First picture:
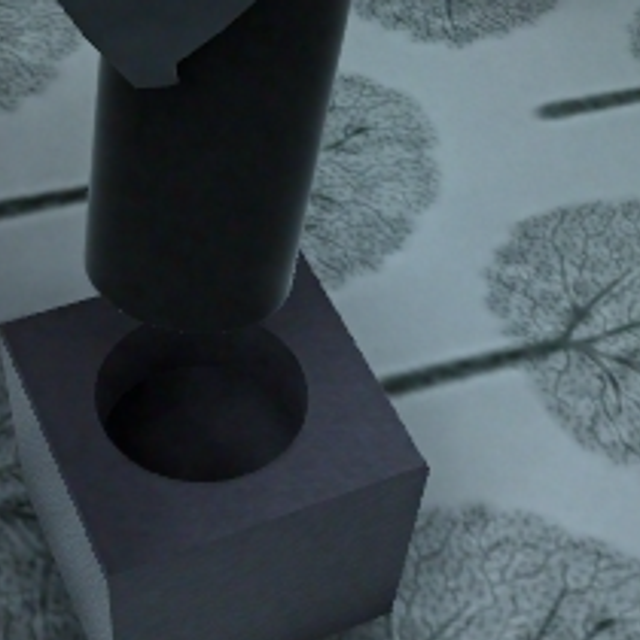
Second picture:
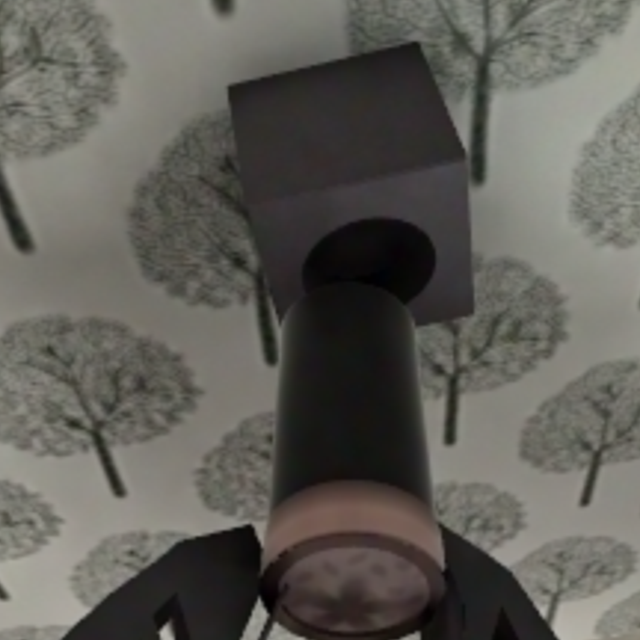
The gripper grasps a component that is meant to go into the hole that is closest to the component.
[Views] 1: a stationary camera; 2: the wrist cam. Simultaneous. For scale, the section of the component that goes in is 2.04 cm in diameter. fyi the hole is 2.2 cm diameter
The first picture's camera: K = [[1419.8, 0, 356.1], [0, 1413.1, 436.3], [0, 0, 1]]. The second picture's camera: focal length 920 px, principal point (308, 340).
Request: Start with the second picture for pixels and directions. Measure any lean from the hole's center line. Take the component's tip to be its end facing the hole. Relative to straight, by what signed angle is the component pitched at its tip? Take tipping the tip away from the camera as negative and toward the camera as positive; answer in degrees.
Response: -10°
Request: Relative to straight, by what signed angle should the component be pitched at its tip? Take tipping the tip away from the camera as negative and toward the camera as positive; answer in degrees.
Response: +10°
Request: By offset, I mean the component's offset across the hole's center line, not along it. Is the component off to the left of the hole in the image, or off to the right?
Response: It's off to the left.
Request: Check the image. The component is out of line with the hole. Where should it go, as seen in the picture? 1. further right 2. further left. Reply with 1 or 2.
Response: 1
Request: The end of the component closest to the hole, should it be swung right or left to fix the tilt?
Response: It should be swung left.
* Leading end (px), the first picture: (188, 265)
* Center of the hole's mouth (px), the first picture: (202, 393)
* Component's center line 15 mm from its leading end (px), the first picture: (207, 136)
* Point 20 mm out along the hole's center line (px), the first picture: (204, 266)
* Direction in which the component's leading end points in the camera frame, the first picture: [-0.20, 0.70, 0.69]
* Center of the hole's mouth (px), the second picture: (369, 270)
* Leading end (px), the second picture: (347, 336)
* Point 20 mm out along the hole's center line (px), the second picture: (394, 363)
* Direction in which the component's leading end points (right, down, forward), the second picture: [0.02, -0.63, 0.77]
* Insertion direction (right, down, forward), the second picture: [-0.14, -0.73, 0.66]
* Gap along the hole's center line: 13.6 mm
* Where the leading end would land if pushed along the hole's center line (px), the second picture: (333, 275)
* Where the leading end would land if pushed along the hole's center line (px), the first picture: (188, 349)
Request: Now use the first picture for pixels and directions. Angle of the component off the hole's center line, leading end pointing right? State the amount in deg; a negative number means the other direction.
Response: -6
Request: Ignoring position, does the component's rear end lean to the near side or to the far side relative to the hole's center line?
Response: Far side
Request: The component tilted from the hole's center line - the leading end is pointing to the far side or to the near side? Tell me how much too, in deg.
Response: 11 deg to the near side
